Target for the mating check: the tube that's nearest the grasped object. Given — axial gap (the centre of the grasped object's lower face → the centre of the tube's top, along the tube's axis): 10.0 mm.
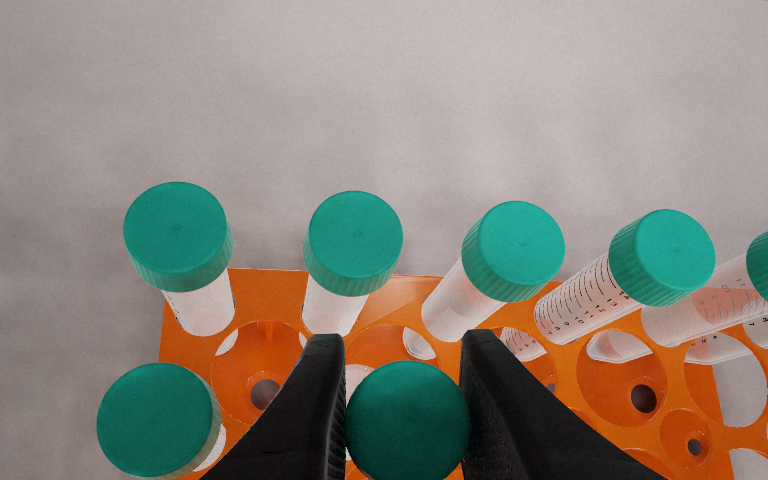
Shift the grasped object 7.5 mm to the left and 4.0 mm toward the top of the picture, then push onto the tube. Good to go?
Not yet. Swing the grasped object's tail end 8 deg to the right and 3 deg toward the top of the picture, pivoting on its leading end. Then make that move, and guide it straight on.
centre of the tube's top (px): [355, 407]
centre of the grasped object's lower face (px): [405, 426]
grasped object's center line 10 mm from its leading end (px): [408, 423]
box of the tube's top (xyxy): [311, 364, 397, 454]
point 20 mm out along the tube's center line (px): [370, 393]
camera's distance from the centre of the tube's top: 12.5 cm
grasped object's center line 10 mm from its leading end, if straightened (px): [417, 420]
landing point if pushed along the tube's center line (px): [394, 430]
